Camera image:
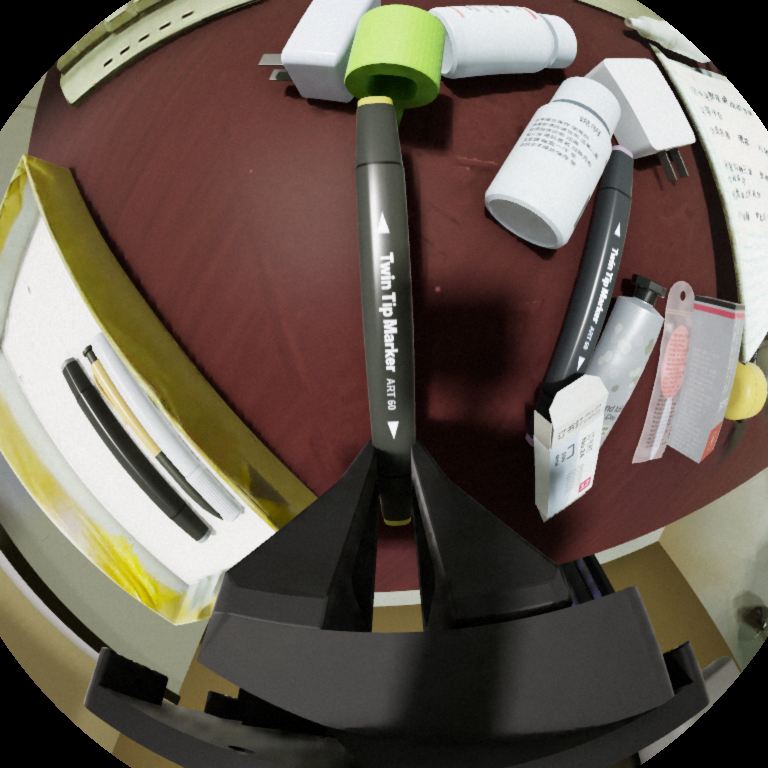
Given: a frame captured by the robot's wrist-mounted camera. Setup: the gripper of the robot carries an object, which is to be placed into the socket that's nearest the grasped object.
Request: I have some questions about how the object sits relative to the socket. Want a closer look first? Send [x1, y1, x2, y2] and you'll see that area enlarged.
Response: [280, 70, 470, 260]
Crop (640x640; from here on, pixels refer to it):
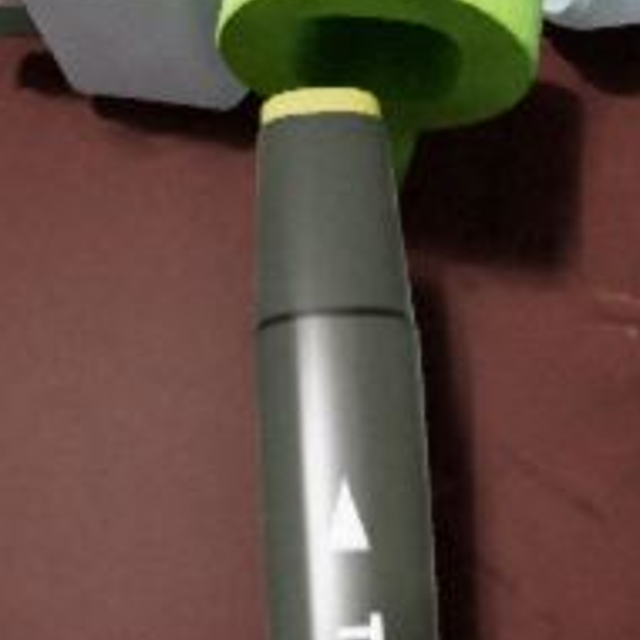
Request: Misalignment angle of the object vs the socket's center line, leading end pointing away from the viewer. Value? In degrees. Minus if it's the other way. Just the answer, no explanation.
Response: 2
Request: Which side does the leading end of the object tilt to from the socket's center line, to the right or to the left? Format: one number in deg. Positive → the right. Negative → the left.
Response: -10
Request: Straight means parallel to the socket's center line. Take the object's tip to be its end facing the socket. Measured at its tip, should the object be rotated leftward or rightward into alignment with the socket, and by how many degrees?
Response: Rightward, 10°
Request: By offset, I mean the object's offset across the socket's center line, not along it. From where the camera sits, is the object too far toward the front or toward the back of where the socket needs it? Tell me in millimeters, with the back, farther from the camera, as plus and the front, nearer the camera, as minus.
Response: +4.0 mm
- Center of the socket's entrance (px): x=374, y=61
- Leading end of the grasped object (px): x=320, y=113
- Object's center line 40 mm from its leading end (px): x=344, y=488
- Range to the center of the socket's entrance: 11.3 cm
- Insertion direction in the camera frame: [0.13, -0.93, -0.34]
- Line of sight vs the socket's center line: 57°
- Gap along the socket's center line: 4.8 mm
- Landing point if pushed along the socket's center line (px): x=327, y=75
